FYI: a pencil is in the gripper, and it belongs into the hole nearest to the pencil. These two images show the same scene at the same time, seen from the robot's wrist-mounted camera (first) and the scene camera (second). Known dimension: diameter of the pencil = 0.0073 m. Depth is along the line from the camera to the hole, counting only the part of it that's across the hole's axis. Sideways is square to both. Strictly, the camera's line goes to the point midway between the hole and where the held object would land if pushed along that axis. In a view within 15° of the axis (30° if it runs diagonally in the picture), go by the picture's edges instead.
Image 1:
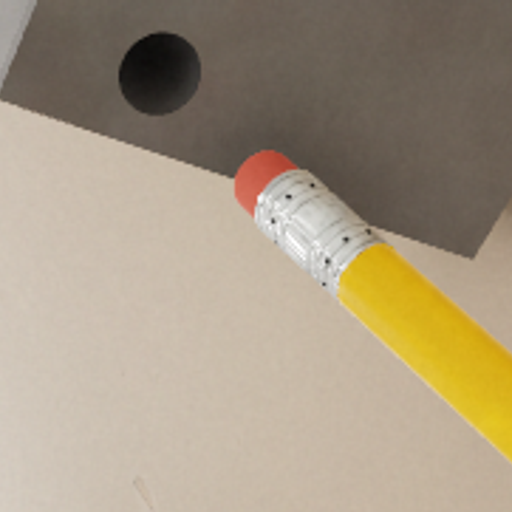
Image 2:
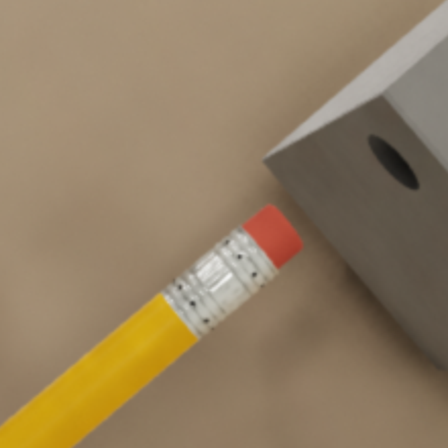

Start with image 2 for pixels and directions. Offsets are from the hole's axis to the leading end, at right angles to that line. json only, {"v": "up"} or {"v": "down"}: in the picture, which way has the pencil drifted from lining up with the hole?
{"v": "up"}
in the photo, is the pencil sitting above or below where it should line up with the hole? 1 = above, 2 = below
1
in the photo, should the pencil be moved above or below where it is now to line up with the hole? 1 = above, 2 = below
2
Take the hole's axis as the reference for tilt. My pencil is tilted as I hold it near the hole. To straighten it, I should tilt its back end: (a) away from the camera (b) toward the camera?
b
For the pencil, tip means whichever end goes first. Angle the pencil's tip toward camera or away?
away
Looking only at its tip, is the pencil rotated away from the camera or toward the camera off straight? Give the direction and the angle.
Toward the camera, 7°
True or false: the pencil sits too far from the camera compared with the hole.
True
